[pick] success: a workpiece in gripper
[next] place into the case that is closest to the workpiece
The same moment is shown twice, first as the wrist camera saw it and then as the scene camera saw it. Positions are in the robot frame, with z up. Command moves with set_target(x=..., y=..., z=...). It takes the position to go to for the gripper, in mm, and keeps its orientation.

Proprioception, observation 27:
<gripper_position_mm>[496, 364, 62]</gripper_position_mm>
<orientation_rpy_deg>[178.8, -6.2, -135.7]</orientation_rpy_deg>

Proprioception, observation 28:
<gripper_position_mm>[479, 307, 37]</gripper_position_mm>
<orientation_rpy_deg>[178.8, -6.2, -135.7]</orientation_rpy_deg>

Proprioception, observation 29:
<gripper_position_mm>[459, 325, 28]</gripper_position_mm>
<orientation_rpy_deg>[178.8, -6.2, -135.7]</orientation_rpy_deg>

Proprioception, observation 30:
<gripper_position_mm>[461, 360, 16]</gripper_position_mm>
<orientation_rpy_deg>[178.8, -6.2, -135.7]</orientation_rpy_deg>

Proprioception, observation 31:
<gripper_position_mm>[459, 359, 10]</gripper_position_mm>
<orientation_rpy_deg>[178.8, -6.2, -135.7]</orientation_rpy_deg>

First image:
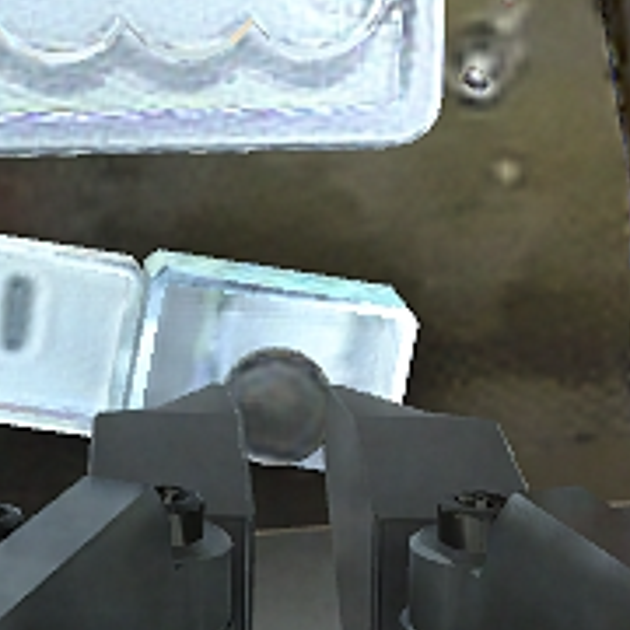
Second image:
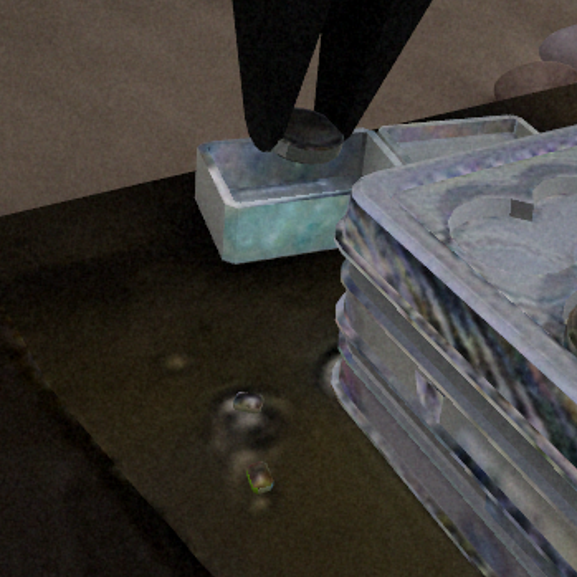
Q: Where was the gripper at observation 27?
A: [496, 364, 62]
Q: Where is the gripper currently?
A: [459, 359, 10]
